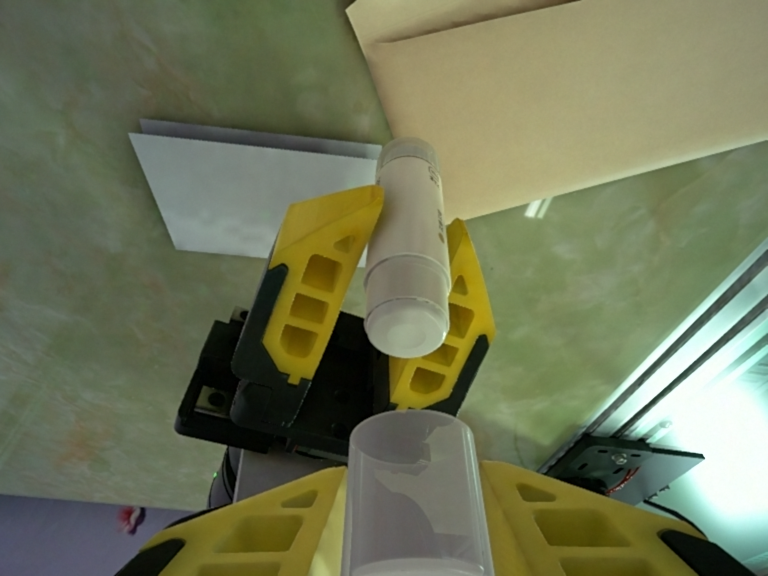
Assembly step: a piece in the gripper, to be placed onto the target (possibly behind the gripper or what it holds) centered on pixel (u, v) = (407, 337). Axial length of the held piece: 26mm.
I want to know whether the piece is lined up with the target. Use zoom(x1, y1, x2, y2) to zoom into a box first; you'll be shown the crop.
zoom(170, 136, 610, 576)
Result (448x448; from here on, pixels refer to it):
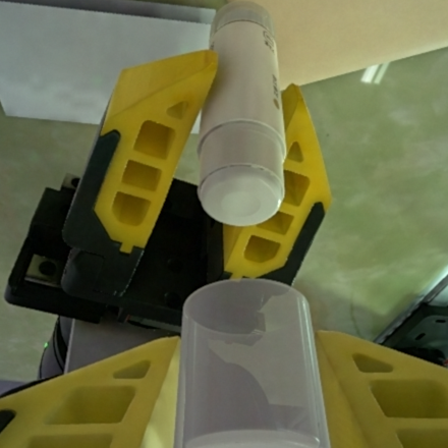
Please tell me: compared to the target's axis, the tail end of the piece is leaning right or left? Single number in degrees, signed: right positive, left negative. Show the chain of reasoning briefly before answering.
Leading end at [245, 309]
20 mm back along its center line: [250, 419]
If it were straight, that would be at [248, 418]
The difference has a component of 1.9 px right
At about 5.81 px/mm, that's 1.9 / 5.81 = 0.3 mm
Its tail end leans asin(0.3 / 20) = 1° that way, so its leading end points left
Final answer: +1
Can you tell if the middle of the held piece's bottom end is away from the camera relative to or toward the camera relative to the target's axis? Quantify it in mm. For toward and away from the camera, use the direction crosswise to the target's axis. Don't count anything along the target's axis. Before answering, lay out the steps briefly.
Leading end at [245, 309], target at [241, 204]
Gap along the axis ≈ 29.1 mm
Pushed straight on, it lands at [243, 200]
Its miss has a component of 4.5 px toward the camera
Scale that way ≈ 2.57 px/mm
Offset = 4.5 / 2.57 = 1.8 mm
Final answer: 1.8 mm toward
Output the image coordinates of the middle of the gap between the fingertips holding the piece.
[248, 355]
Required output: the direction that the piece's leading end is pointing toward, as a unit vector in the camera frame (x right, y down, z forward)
[0.01, -0.71, 0.71]
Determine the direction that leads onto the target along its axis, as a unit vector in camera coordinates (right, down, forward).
[0.02, -0.69, 0.72]
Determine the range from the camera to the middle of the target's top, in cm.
11.5 cm
